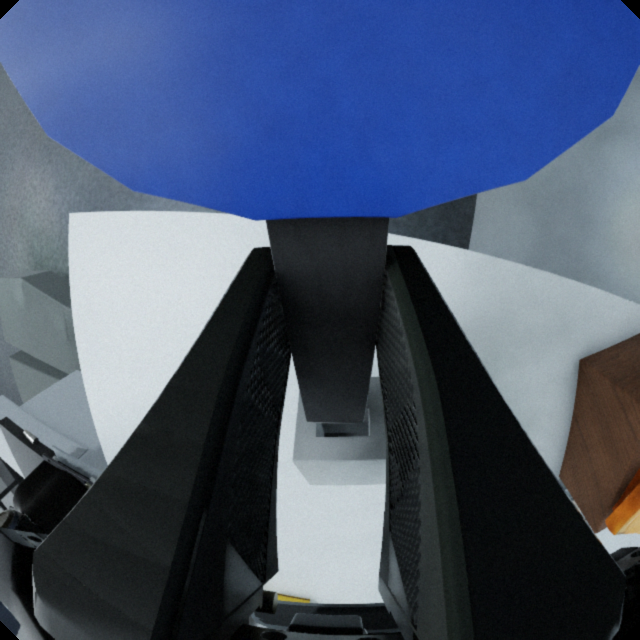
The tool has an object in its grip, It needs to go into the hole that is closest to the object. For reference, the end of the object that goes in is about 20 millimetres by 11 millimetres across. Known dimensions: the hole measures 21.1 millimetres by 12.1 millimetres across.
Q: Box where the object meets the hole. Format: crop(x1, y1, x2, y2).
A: crop(240, 260, 440, 460)
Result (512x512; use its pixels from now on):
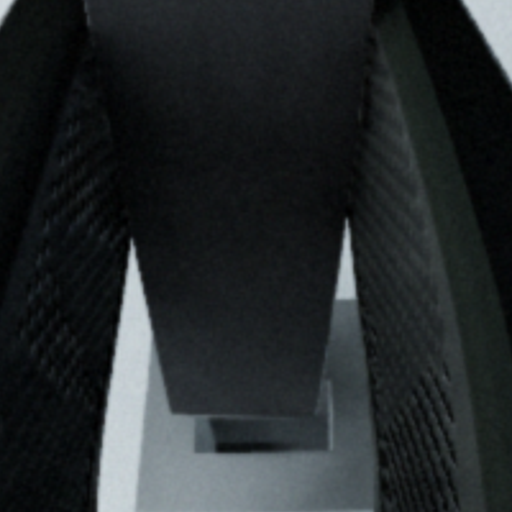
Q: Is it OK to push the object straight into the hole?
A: No. Swing the object's back end 4.1° left, pivoting on its leading end. Move the object 2.3 mm right. Then guide it straight in.
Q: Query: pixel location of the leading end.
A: (245, 403)
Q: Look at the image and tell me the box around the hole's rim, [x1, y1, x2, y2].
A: [193, 379, 333, 453]
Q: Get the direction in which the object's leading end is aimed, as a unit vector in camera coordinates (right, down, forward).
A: [0.06, 0.68, 0.73]
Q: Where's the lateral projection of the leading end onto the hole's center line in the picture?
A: (260, 400)
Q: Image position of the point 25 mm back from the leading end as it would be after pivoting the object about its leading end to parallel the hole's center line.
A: (227, 316)
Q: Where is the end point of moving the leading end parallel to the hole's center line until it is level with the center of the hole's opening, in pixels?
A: (248, 419)
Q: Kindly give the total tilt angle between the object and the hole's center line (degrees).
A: 4.3
